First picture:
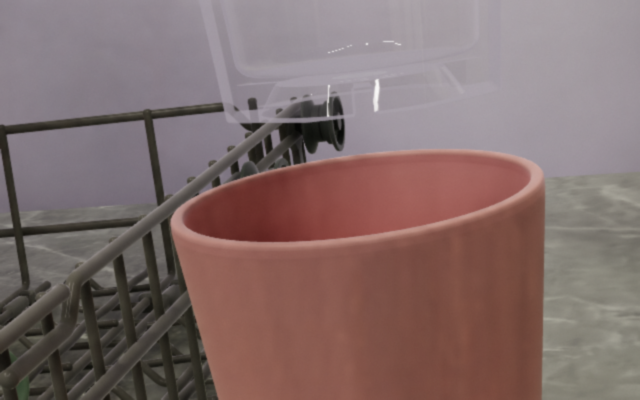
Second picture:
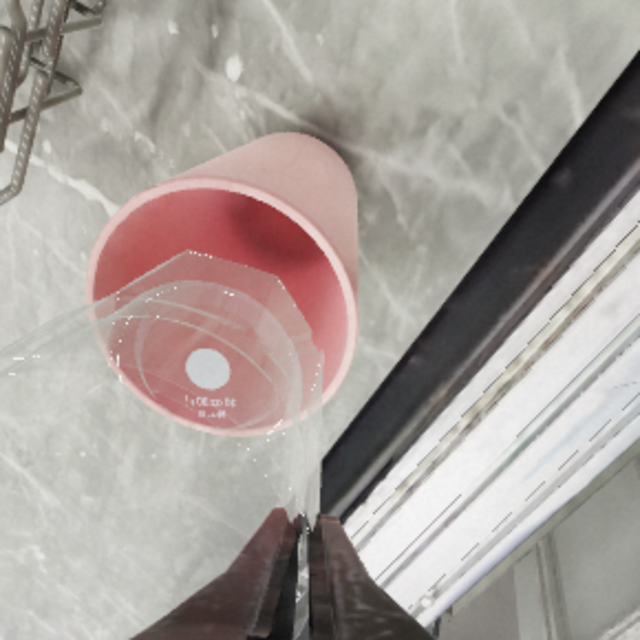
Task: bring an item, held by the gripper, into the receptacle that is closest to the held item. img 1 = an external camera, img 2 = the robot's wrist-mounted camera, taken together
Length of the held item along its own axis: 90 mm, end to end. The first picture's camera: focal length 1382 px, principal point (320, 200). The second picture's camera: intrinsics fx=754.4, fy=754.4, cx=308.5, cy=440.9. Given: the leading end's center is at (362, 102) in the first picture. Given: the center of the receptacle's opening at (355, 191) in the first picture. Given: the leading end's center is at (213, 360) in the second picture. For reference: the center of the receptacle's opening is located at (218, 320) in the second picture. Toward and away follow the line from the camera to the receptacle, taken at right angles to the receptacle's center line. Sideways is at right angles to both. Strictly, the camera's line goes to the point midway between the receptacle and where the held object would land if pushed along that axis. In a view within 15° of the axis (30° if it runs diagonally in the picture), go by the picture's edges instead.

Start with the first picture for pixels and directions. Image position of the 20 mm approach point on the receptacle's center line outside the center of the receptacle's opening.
(344, 107)
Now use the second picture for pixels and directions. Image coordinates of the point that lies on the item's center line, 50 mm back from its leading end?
(162, 447)
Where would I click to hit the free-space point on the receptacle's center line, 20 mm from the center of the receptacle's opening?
(201, 349)
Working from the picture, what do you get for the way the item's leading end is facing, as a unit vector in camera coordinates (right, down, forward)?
[0.13, -0.51, 0.85]
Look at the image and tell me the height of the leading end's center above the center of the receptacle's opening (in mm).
21 mm
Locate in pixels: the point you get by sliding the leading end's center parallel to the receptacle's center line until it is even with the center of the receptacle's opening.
(230, 329)
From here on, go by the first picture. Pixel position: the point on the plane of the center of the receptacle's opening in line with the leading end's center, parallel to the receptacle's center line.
(374, 190)
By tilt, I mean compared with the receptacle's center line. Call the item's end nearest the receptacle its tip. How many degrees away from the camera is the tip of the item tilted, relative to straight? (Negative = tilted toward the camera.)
-4°
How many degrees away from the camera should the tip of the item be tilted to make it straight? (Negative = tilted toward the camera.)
4°
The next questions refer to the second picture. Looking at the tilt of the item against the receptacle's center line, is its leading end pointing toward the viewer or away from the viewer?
Away
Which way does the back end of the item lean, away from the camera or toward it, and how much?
Toward the camera, 4 degrees.
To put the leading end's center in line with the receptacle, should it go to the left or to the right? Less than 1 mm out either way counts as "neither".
Left
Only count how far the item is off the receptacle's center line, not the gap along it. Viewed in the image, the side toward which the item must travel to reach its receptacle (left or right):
Left
